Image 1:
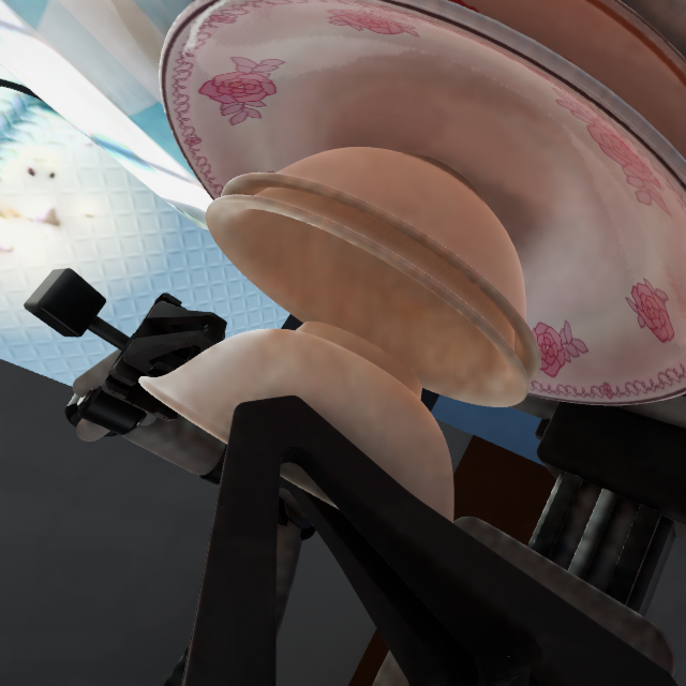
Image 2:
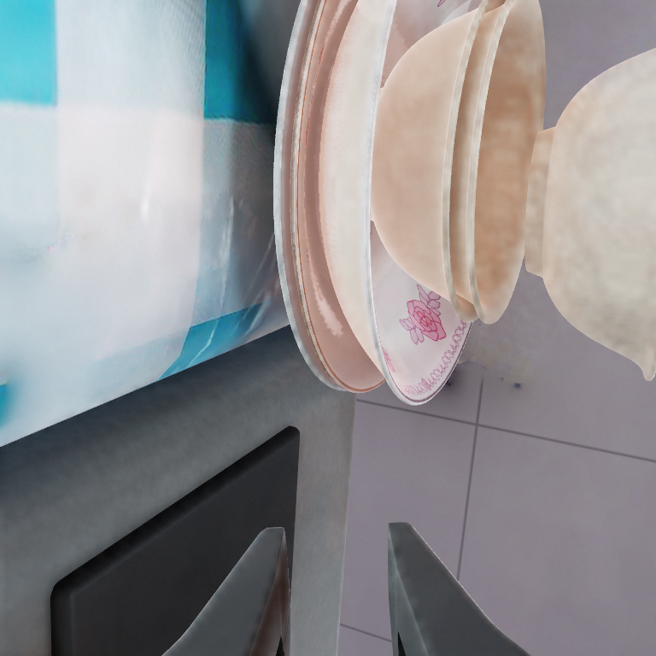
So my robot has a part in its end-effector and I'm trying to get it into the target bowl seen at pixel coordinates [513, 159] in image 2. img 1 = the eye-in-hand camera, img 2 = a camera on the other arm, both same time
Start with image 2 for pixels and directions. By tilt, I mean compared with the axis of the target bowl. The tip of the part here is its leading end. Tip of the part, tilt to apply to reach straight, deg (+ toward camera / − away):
-4°
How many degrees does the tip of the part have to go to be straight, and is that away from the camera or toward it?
4°, away from the camera
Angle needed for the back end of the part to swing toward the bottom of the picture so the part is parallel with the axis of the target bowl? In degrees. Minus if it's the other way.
+3
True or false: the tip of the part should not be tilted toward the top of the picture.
False
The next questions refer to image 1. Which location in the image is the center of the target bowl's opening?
[355, 318]
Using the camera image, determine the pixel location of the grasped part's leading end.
[360, 359]
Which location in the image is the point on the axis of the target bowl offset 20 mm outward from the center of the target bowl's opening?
[325, 369]
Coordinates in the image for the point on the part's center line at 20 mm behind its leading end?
[333, 408]
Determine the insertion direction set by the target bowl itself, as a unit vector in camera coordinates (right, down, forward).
[0.50, -0.85, 0.18]
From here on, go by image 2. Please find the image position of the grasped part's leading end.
[533, 202]
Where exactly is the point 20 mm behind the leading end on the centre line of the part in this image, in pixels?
[594, 205]
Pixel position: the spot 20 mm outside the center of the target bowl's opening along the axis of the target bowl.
[571, 163]
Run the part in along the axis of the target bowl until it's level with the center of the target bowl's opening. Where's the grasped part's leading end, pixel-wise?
[507, 200]
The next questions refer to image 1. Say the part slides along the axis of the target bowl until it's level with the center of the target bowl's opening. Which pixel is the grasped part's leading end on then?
[372, 337]
